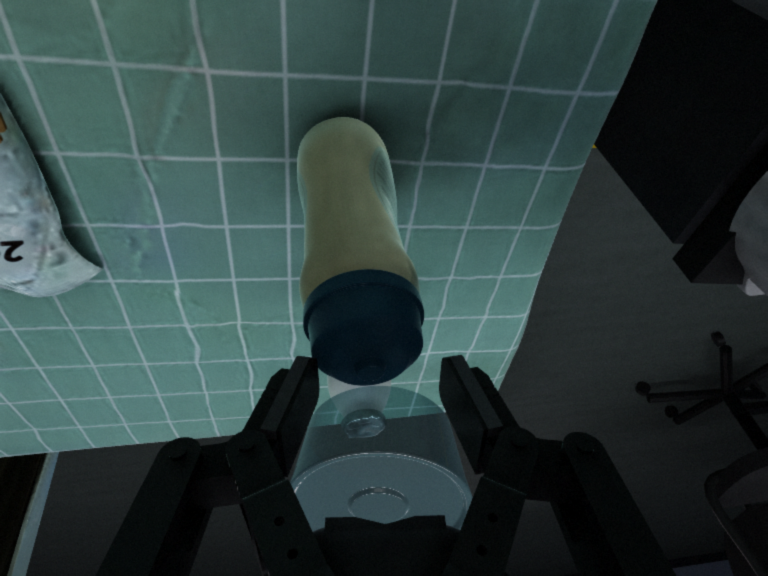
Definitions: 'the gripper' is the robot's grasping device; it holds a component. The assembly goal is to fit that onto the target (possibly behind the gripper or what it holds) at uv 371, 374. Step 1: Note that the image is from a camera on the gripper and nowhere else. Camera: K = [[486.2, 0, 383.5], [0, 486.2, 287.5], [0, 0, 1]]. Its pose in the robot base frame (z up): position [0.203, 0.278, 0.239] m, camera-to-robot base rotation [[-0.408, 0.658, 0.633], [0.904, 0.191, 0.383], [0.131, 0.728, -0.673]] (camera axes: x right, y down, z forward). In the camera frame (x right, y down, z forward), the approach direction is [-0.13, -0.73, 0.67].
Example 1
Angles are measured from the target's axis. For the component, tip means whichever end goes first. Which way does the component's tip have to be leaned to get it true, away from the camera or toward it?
Toward

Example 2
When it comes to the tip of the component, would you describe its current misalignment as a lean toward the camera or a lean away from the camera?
Away

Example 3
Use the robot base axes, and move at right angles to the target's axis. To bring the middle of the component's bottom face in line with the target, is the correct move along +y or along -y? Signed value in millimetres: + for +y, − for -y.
0.1

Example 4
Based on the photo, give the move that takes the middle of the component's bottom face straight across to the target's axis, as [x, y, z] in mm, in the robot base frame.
[0.3, 0.1, 0.0]

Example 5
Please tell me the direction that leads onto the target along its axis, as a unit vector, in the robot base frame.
[0.00, 0.00, -1.00]

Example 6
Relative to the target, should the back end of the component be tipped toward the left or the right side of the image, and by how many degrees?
Toward the right side, 6.9 degrees
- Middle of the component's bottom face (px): (379, 436)
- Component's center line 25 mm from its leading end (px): (378, 507)
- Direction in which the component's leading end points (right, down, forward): [0.00, -0.56, 0.83]
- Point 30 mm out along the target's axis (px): (381, 452)
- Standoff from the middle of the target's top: 24.8 mm
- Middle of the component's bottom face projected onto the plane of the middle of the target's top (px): (371, 373)
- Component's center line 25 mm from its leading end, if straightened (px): (390, 515)
